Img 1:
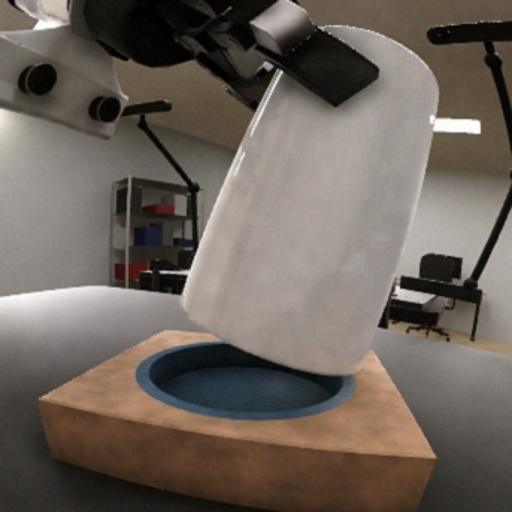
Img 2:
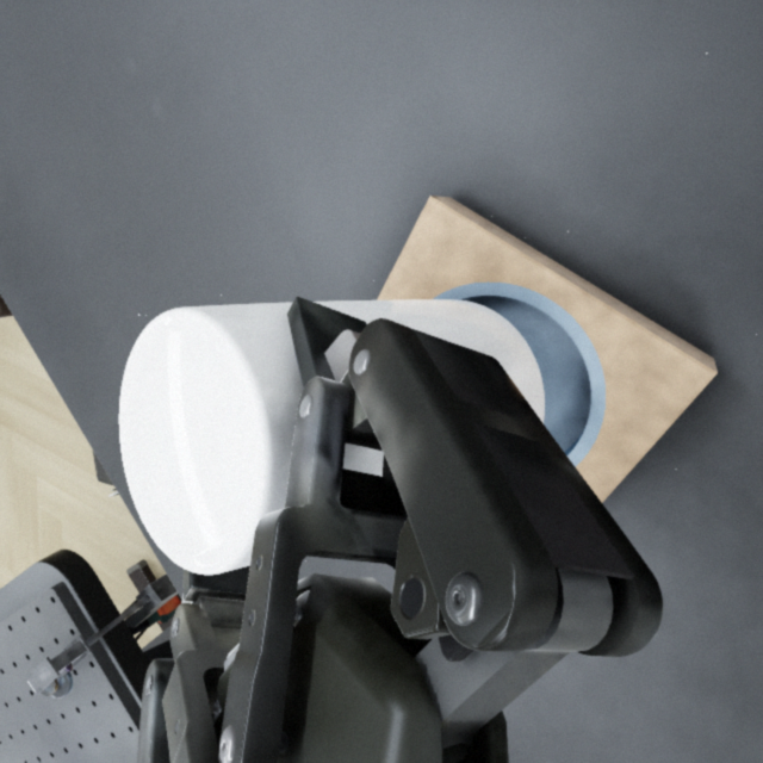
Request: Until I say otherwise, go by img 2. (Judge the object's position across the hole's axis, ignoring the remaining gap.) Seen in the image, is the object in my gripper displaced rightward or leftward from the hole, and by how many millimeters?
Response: Leftward, 10.9 mm

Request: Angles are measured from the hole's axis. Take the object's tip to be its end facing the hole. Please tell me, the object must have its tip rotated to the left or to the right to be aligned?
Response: To the left.

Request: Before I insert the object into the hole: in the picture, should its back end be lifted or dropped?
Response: Dropped
